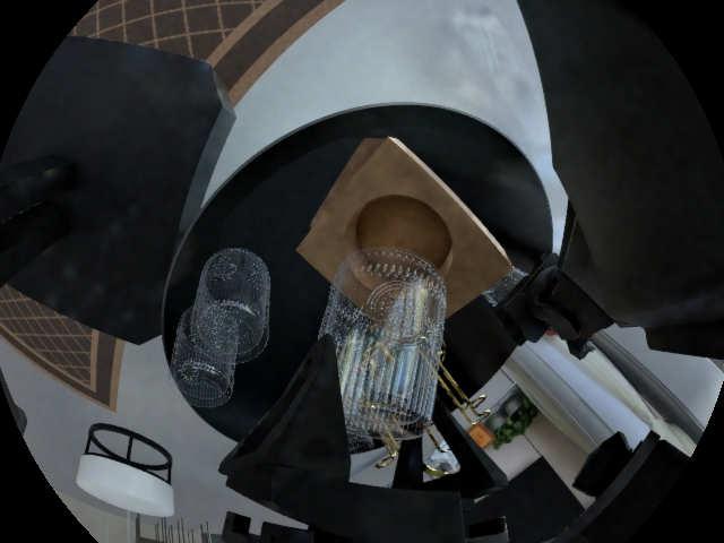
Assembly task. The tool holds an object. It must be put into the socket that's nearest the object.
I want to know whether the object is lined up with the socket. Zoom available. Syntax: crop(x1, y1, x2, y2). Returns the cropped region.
crop(140, 123, 560, 543)
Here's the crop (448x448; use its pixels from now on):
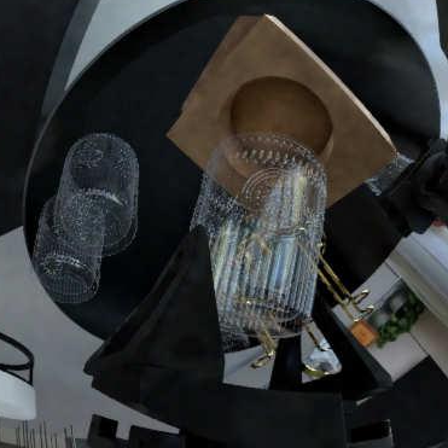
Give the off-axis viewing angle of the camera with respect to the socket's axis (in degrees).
24°
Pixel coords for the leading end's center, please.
[266, 177]
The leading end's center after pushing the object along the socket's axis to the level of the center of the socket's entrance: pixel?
[270, 167]
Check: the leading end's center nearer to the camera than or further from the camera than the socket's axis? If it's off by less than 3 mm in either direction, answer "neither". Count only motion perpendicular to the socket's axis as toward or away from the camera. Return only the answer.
Further
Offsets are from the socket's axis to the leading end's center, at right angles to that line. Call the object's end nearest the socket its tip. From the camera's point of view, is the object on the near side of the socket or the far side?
The far side.
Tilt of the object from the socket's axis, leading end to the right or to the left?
Left
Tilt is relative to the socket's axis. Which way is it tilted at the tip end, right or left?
left
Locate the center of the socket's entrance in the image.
[273, 135]
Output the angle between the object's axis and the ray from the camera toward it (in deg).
48°
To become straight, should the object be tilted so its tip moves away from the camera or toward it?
It should be tilted so its tip moves away from the camera.
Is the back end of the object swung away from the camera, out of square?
Yes
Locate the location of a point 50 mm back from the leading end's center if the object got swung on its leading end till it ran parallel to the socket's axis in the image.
[246, 224]
